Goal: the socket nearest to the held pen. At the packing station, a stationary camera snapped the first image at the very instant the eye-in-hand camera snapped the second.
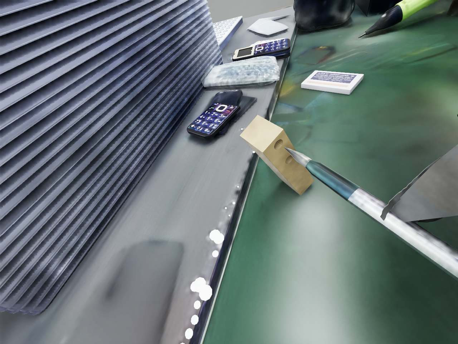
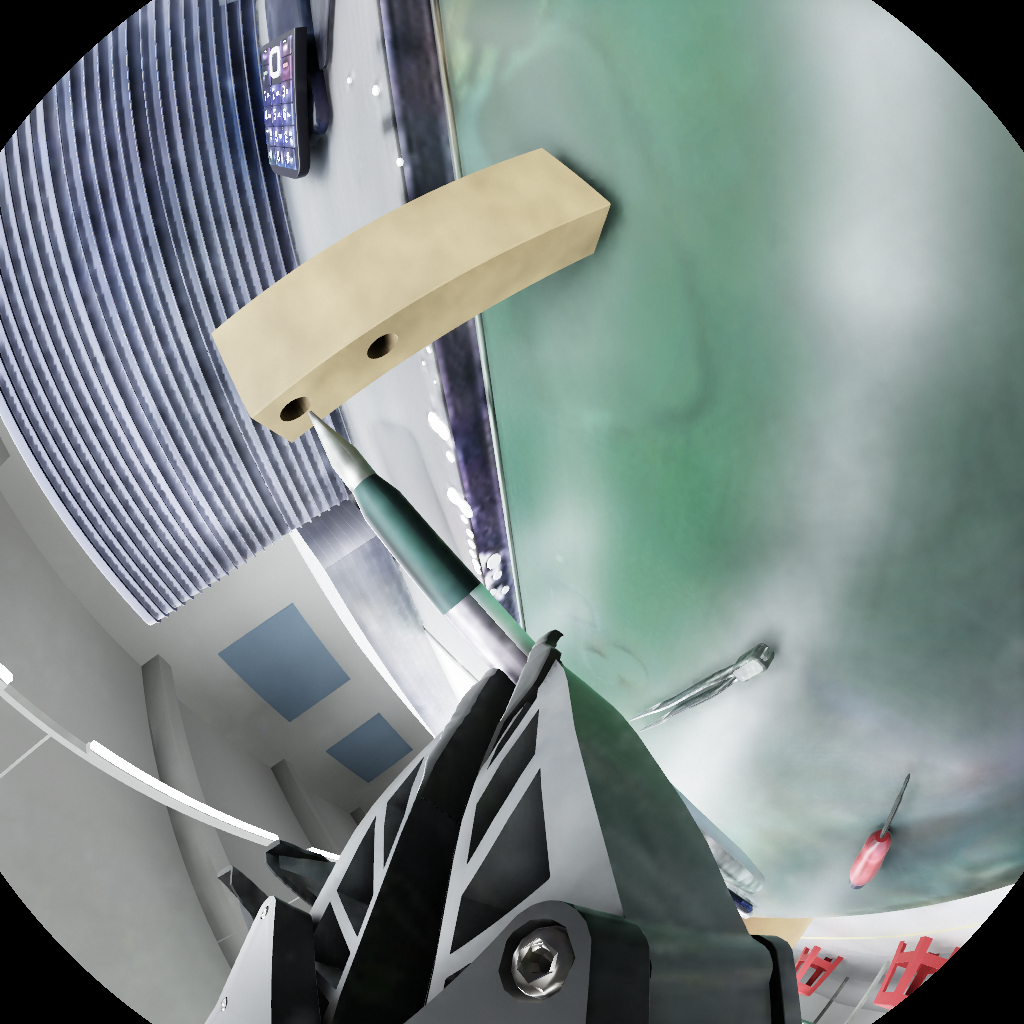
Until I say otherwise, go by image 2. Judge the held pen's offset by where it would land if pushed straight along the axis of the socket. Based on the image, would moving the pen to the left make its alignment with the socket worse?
No
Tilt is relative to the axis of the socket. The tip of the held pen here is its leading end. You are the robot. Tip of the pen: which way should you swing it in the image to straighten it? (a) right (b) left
a
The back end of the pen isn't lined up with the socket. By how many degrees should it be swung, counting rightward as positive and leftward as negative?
-5°
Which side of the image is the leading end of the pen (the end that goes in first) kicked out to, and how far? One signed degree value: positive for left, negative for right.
5°
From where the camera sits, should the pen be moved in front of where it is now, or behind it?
behind
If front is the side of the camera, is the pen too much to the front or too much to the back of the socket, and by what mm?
Too much to the front, 1.8 mm.
